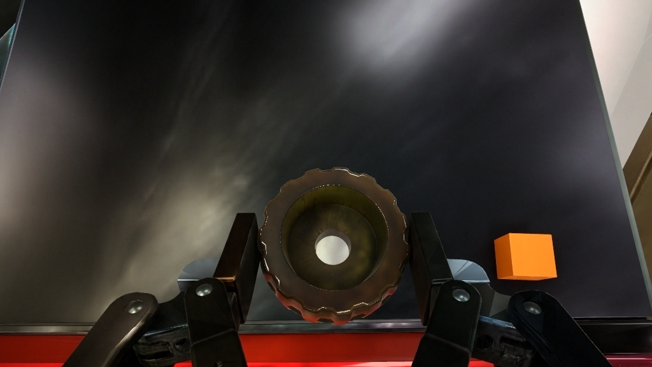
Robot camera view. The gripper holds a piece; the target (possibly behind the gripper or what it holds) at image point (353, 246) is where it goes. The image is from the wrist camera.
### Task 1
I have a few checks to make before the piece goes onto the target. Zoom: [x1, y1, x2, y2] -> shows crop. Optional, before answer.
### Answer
[220, 150, 420, 350]
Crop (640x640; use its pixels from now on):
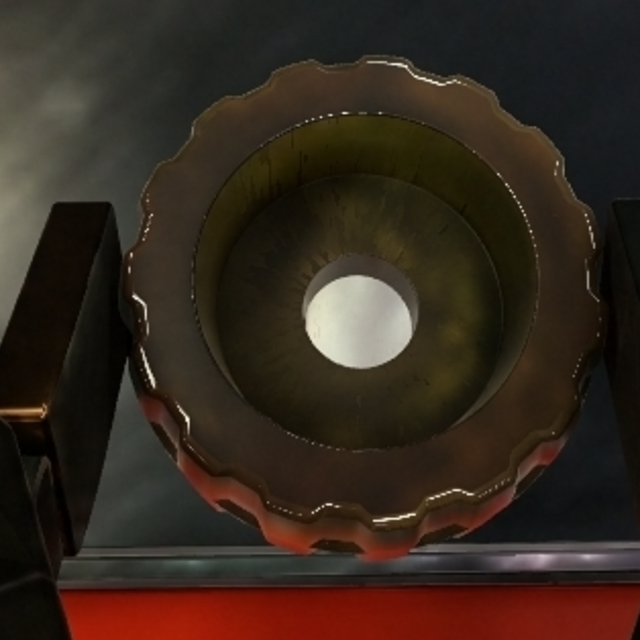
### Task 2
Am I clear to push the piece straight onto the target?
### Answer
No. Swing the piece's top 5° toward the bottom of the picture, pivoting on its bottom. Move the piece 11 mm to the right and 4 mm toward the top of the picture. Then slide it straight on.
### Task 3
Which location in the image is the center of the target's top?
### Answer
(427, 308)
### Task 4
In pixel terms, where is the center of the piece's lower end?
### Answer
(357, 330)
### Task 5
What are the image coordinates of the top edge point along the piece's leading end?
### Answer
(356, 126)
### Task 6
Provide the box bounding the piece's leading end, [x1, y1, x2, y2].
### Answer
[138, 126, 573, 560]
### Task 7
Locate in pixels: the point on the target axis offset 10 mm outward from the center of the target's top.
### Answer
(431, 298)
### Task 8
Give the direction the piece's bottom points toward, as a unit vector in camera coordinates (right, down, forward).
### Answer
[-0.02, 0.38, 0.93]
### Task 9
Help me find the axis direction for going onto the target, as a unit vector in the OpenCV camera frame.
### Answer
[0.01, 0.29, 0.96]
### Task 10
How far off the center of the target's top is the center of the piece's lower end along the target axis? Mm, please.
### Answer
Unclear from nearly end-on: about 0 to 15 mm. A side view would help.
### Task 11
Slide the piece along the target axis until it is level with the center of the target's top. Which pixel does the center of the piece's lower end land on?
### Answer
(357, 337)
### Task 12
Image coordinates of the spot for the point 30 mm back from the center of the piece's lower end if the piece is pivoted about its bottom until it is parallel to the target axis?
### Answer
(359, 299)
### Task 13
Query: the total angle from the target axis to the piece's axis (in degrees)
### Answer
6°
